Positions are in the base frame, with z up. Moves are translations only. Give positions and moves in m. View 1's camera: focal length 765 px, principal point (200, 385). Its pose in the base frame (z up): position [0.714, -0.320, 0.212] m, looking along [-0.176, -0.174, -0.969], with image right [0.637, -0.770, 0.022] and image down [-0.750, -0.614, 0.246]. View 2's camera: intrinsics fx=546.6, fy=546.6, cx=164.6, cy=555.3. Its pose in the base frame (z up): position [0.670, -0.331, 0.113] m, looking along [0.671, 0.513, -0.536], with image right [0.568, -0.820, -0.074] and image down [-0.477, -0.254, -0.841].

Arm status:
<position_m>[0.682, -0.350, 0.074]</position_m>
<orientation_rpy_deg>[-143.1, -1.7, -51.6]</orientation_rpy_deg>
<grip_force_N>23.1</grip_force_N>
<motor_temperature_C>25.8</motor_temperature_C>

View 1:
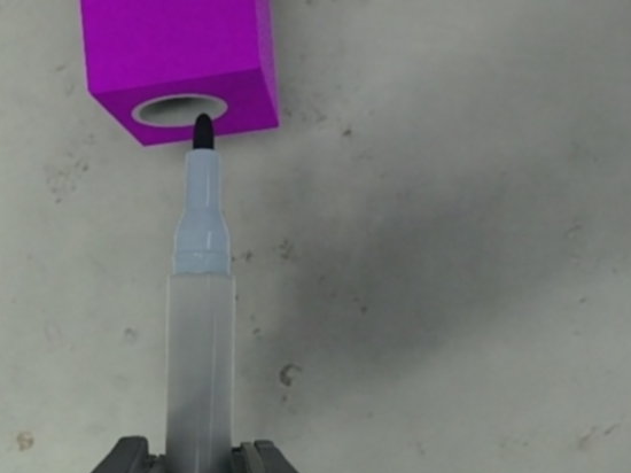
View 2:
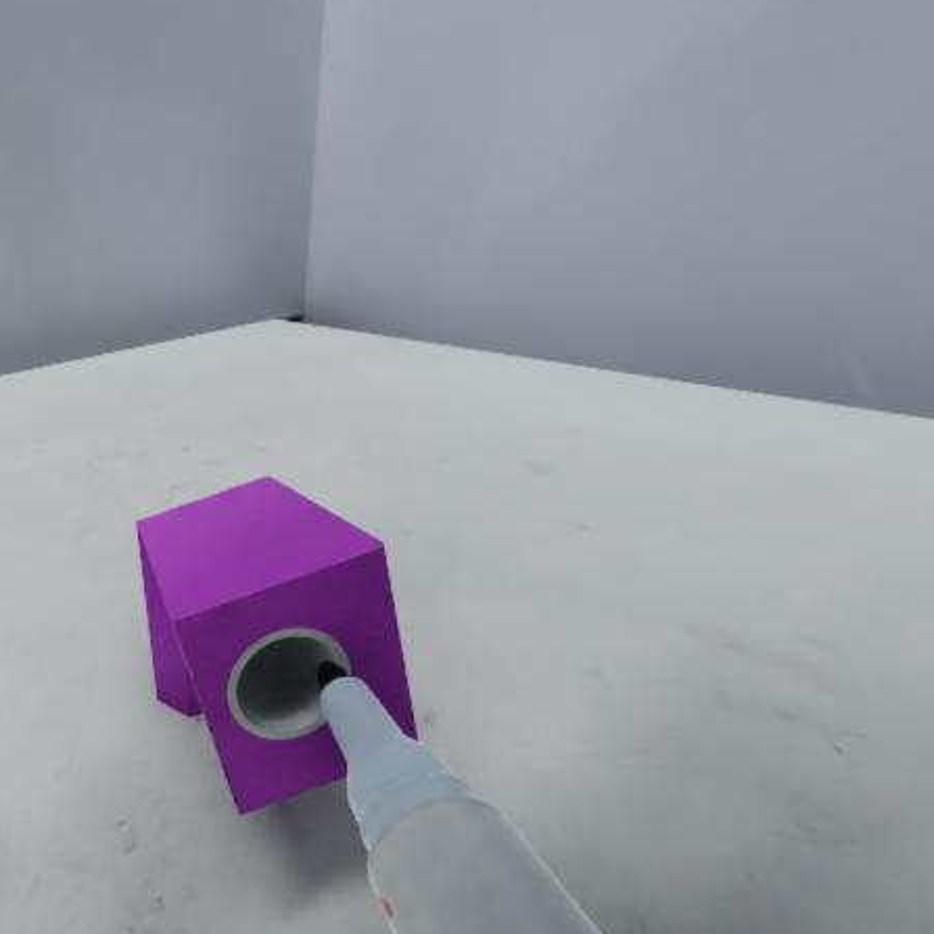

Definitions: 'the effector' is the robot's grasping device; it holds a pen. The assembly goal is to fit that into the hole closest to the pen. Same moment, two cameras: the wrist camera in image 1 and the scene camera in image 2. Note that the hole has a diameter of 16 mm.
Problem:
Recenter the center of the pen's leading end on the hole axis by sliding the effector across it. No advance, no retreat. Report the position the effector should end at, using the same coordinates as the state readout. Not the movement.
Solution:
[0.678, -0.347, 0.071]

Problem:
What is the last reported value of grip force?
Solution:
23.1 N
